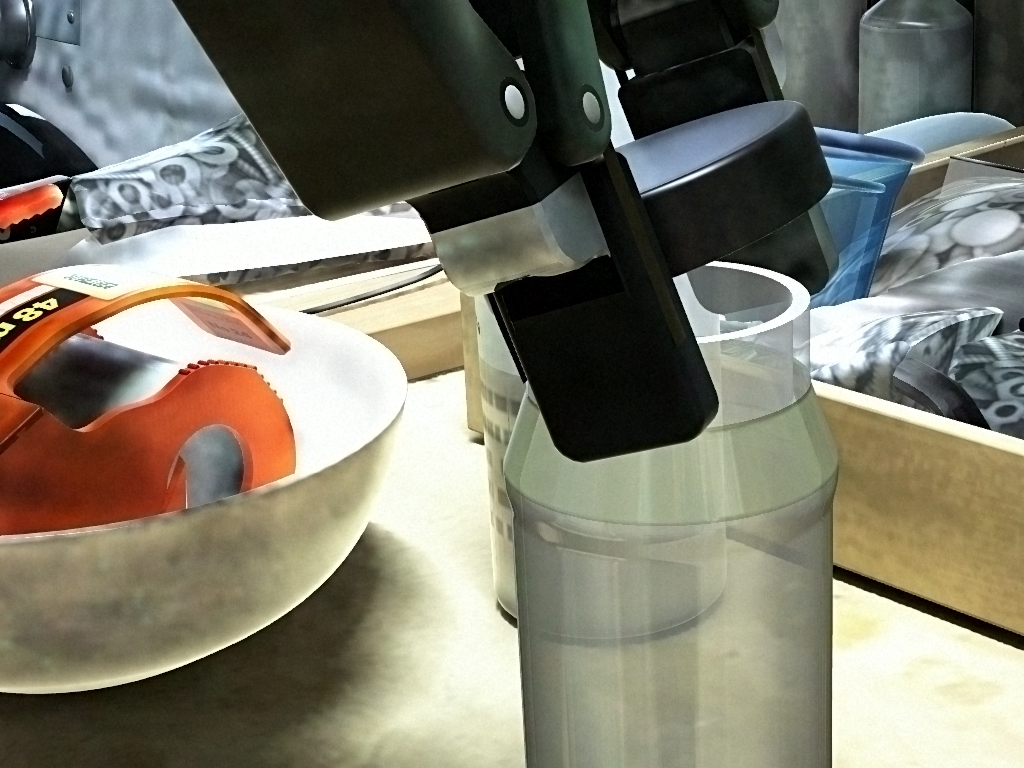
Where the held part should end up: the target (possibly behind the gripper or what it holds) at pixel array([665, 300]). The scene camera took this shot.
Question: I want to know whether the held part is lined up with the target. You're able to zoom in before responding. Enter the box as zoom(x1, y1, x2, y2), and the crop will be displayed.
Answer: zoom(370, 0, 910, 540)
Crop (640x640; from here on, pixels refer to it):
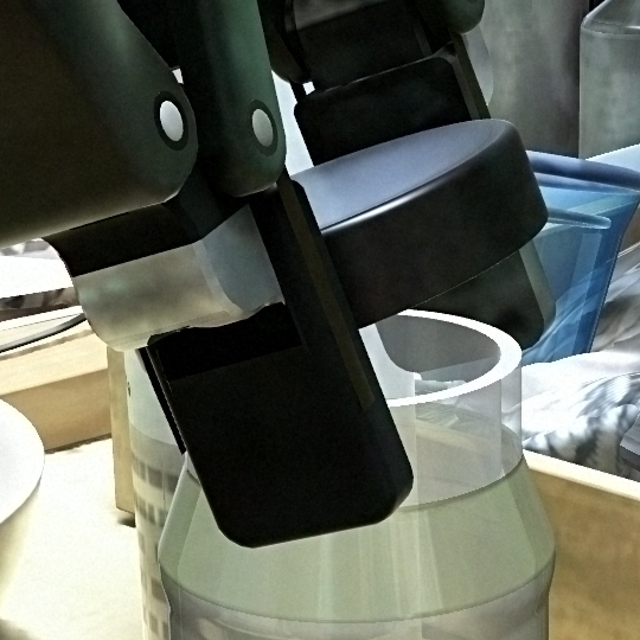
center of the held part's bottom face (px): [343, 290]
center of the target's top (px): [350, 355]
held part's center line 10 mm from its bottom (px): [312, 209]
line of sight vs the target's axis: 72.8 deg
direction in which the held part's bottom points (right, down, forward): [0.36, 0.91, 0.22]
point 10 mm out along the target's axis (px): [347, 273]
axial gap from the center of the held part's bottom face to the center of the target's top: 9.3 mm
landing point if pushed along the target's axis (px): [345, 367]
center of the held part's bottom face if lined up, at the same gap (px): [348, 279]
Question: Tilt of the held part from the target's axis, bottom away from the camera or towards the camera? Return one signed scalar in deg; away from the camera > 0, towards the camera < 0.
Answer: -4.6
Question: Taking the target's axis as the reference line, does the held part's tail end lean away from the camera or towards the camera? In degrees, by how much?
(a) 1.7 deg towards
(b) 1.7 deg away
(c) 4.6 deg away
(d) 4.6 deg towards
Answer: c
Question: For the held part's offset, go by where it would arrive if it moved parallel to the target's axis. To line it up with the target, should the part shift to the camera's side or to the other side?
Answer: the other side
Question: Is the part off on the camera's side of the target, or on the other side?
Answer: the camera's side
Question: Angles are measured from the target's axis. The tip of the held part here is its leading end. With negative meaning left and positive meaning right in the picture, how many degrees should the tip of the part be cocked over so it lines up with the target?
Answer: -18.9°
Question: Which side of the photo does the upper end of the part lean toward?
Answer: The left.
